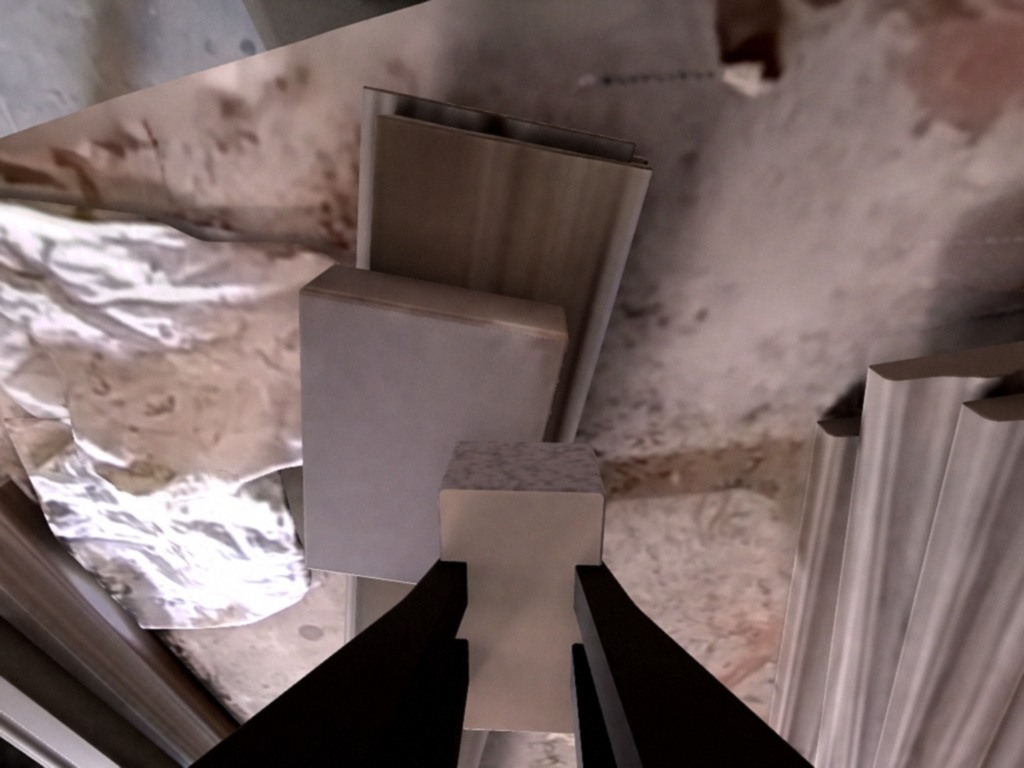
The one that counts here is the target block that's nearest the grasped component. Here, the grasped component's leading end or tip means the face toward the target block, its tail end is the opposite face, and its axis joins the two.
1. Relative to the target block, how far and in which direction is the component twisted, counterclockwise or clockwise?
It's twisted 11° counterclockwise.
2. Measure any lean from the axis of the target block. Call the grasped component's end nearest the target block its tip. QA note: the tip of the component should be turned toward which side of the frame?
Left
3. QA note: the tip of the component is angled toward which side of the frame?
Right
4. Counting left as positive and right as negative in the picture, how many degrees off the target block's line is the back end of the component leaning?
2°
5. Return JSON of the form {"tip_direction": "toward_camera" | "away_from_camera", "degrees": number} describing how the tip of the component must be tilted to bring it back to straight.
{"tip_direction": "toward_camera", "degrees": 10}
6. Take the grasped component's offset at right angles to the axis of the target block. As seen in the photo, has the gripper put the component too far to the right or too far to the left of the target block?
It has put it too far to the right.
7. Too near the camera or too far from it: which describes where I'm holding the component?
Too near the camera.
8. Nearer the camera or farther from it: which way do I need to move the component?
Farther from it.
